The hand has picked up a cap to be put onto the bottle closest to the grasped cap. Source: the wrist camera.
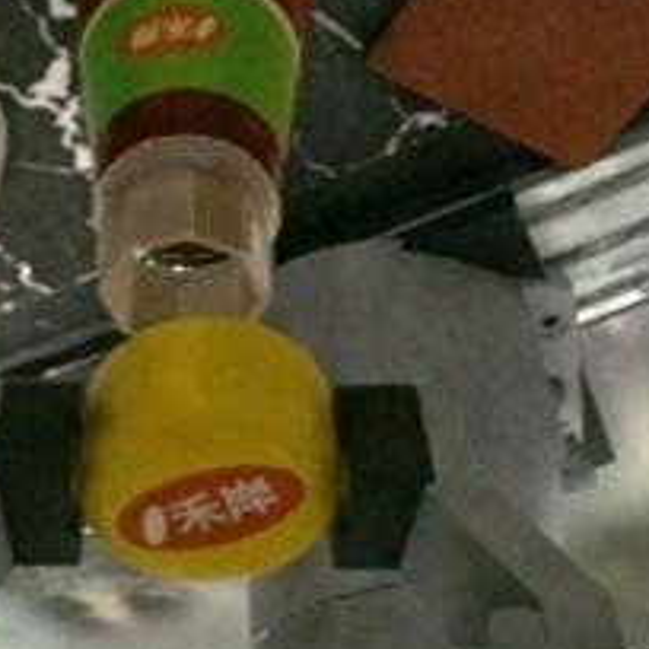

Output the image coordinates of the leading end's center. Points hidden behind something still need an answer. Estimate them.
(208, 410)

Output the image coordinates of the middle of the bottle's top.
(183, 295)

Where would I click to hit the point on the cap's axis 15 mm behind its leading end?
(208, 497)

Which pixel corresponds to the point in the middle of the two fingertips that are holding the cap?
(208, 408)

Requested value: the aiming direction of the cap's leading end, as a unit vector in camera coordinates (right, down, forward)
[0.03, -0.50, 0.86]

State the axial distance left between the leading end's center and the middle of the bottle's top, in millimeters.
25.4 mm

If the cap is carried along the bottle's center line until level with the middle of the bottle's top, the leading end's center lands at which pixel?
(208, 271)

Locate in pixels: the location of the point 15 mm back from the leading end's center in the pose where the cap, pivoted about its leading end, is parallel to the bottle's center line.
(207, 510)

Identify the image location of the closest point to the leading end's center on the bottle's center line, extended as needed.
(180, 434)

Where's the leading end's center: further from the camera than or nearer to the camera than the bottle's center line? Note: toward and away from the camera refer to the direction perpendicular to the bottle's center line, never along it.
Nearer

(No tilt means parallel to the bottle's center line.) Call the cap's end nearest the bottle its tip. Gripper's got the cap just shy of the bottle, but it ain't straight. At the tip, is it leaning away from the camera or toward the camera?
Away

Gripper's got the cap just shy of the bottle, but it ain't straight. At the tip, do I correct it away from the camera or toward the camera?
Toward
